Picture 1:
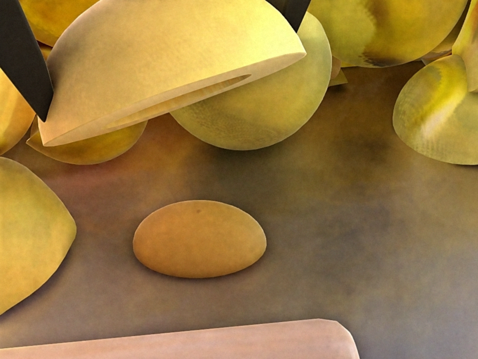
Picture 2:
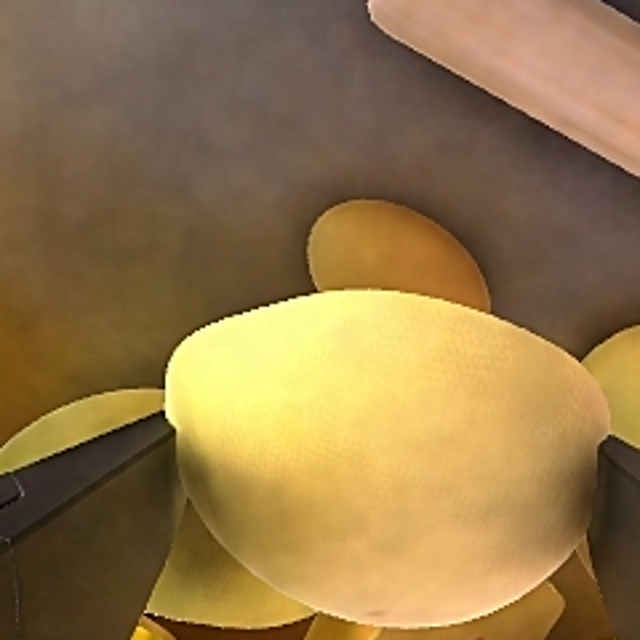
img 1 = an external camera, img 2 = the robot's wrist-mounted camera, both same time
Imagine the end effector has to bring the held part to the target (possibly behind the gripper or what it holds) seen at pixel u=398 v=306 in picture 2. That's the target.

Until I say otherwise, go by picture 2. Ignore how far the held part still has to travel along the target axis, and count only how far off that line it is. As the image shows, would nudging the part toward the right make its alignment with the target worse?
No

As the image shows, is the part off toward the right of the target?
No

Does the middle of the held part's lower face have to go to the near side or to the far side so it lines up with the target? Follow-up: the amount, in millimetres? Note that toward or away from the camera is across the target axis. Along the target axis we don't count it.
3.1 mm to the near side

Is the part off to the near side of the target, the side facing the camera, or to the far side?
far

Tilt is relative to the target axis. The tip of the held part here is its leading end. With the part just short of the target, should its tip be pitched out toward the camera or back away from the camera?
Back away from the camera

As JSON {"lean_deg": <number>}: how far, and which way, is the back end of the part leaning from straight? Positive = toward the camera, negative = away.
{"lean_deg": -33}

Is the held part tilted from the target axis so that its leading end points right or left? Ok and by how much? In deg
2° right

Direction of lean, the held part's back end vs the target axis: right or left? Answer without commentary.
Left
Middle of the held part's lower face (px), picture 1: (177, 103)
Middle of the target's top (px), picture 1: (195, 211)
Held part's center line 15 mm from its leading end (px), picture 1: (156, 47)
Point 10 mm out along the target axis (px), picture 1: (191, 184)
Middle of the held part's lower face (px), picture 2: (393, 412)
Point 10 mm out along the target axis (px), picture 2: (398, 328)
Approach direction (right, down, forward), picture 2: [-0.01, -0.23, 0.97]
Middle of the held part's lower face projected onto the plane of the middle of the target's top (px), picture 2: (393, 321)
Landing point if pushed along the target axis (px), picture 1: (192, 204)
